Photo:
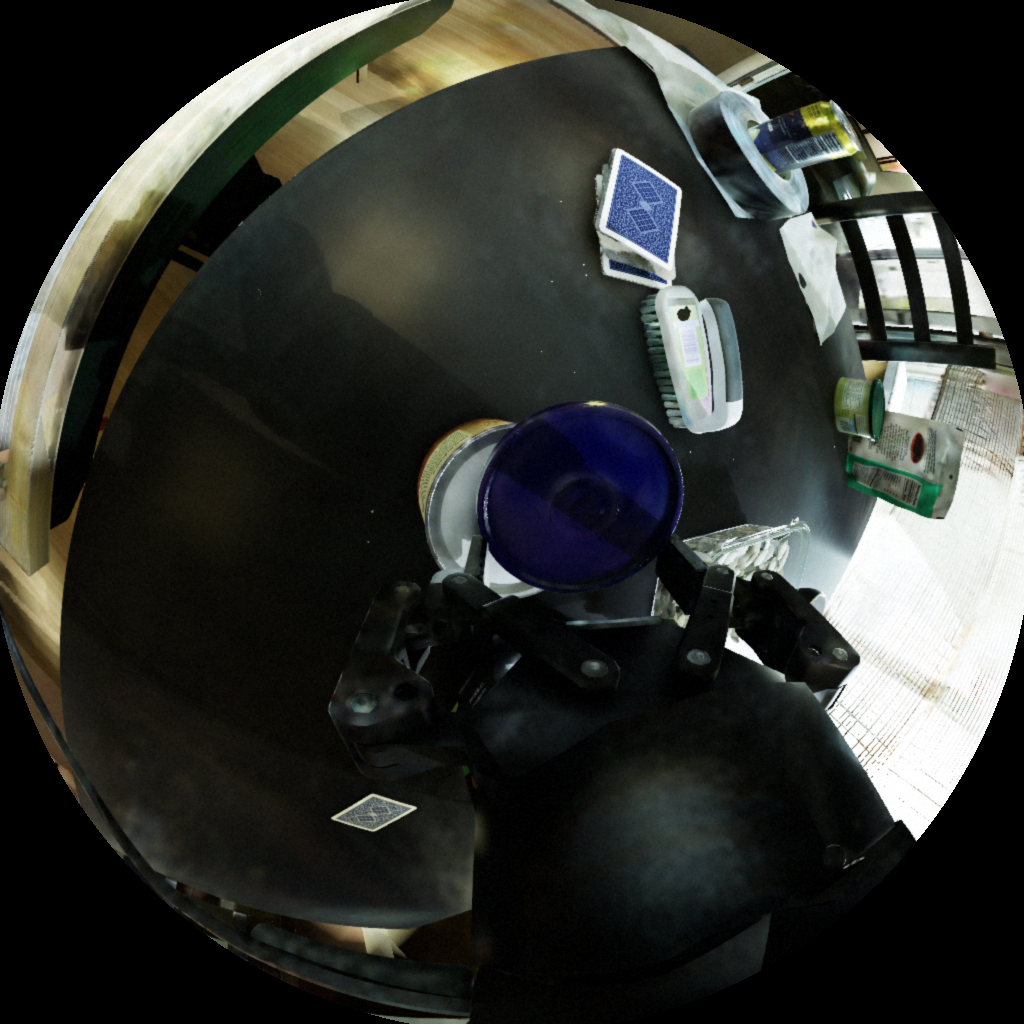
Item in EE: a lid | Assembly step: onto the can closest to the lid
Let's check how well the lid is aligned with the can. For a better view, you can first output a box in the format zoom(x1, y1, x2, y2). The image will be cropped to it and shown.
zoom(360, 370, 750, 760)
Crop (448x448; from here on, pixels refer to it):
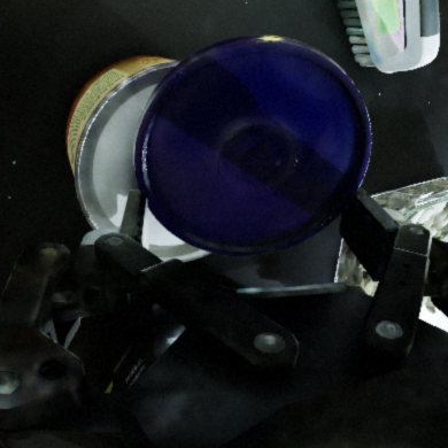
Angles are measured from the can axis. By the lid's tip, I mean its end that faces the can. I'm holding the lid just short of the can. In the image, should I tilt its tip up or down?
Down
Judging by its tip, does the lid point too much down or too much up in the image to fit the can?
up
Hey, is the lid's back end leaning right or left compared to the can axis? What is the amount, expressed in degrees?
Left, 18 degrees
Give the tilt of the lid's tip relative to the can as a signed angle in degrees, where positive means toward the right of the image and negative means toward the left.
+18°
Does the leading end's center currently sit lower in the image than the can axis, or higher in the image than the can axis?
Higher
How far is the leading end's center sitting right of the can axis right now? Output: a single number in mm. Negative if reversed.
21.0
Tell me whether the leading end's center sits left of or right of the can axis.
Right
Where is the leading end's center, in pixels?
(255, 154)
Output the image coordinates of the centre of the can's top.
(183, 170)
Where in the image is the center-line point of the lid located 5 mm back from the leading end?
(257, 161)
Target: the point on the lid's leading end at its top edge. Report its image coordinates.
(265, 34)
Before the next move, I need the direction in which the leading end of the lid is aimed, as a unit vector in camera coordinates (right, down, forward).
[-0.01, -0.48, 0.88]
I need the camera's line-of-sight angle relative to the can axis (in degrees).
27 degrees
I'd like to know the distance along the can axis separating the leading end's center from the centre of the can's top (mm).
19.4 mm
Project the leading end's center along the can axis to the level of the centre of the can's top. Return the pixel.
(231, 142)
